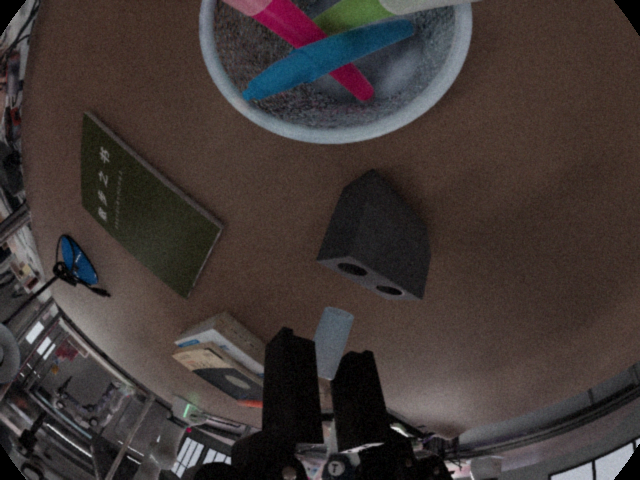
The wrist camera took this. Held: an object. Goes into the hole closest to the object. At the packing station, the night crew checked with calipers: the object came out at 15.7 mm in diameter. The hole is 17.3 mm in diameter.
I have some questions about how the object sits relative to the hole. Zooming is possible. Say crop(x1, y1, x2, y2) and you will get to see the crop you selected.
crop(250, 220, 460, 430)
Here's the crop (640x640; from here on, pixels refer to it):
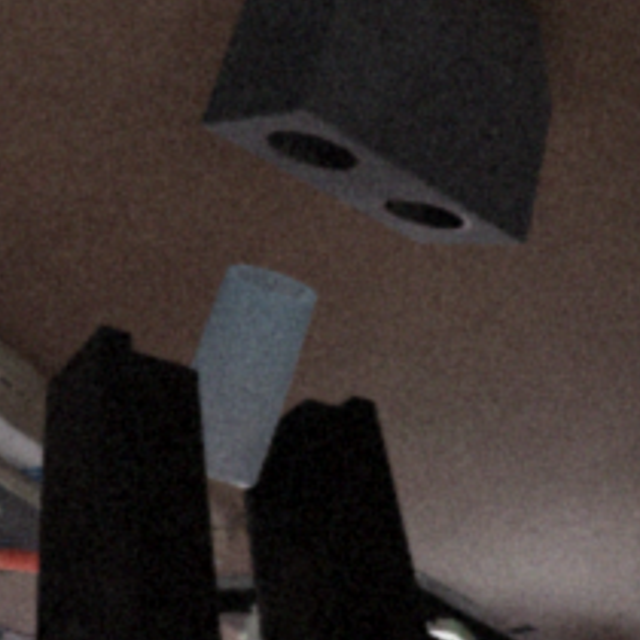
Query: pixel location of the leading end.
(271,283)
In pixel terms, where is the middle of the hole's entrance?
(312,151)
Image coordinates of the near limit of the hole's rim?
(316,136)
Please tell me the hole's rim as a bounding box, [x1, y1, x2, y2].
[266, 130, 358, 170]
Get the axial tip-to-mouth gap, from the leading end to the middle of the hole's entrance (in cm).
2.64 cm
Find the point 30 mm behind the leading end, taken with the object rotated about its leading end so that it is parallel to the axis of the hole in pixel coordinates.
(212,458)
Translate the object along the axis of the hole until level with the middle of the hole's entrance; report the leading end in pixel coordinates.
(317,136)
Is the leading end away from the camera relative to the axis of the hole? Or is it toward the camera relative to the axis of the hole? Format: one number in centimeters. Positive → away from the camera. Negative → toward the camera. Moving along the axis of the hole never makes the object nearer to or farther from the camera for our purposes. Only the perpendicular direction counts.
-0.85
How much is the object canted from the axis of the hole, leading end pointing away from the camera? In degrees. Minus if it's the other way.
6
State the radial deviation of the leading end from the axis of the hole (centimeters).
0.85 cm
